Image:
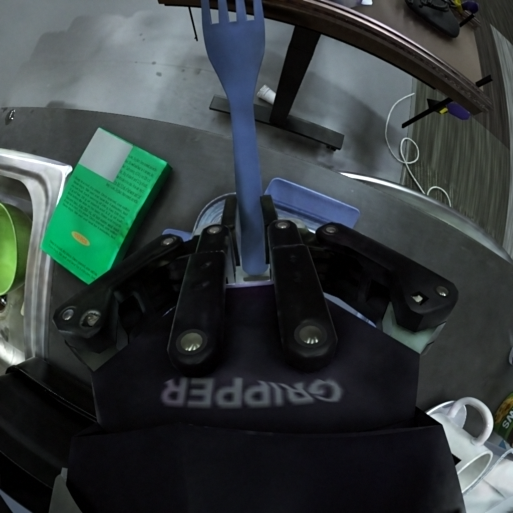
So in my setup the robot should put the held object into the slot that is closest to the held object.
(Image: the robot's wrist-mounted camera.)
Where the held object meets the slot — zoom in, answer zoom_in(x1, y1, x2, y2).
zoom_in(180, 210, 300, 330)
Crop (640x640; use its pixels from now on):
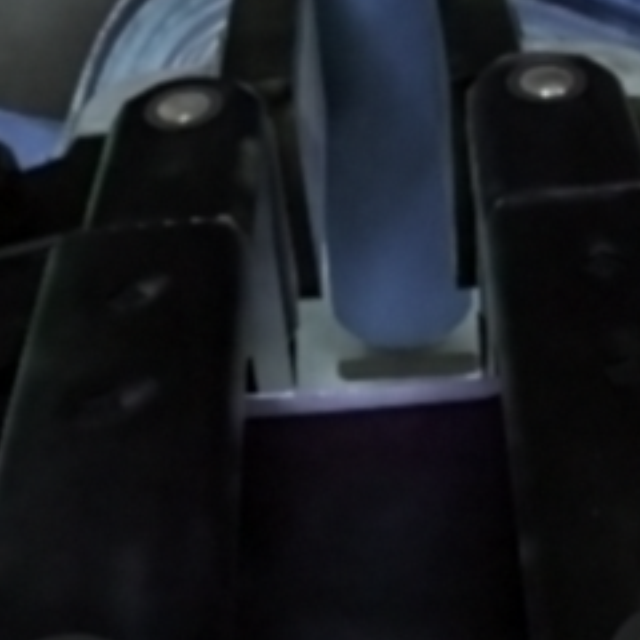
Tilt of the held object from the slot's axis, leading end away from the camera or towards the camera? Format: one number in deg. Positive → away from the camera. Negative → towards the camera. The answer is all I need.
-1
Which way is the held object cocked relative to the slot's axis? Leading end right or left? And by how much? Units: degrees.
right, 3 deg
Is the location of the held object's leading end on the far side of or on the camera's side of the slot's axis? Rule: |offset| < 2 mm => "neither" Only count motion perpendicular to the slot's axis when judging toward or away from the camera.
neither
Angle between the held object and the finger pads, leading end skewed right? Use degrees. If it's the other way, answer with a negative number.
1
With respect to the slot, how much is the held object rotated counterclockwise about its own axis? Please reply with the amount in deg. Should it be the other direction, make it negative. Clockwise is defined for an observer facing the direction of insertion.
-1
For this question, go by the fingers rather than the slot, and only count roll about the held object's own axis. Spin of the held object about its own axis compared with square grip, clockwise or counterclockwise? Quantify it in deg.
0 deg
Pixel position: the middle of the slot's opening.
[408, 366]
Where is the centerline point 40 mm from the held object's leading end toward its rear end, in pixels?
[379, 69]
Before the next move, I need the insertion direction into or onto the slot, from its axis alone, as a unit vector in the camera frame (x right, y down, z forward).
[0.02, 0.78, 0.63]
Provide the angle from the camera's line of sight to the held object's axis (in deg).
48 deg
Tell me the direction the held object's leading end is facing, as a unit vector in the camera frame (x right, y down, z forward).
[0.07, 0.78, 0.62]
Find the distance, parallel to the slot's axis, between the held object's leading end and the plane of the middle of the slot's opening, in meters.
0.0026 m
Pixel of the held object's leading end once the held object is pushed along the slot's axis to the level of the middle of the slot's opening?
[406, 358]
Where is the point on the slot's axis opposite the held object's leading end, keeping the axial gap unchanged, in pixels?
[407, 351]
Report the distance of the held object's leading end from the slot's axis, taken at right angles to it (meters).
0.0016 m
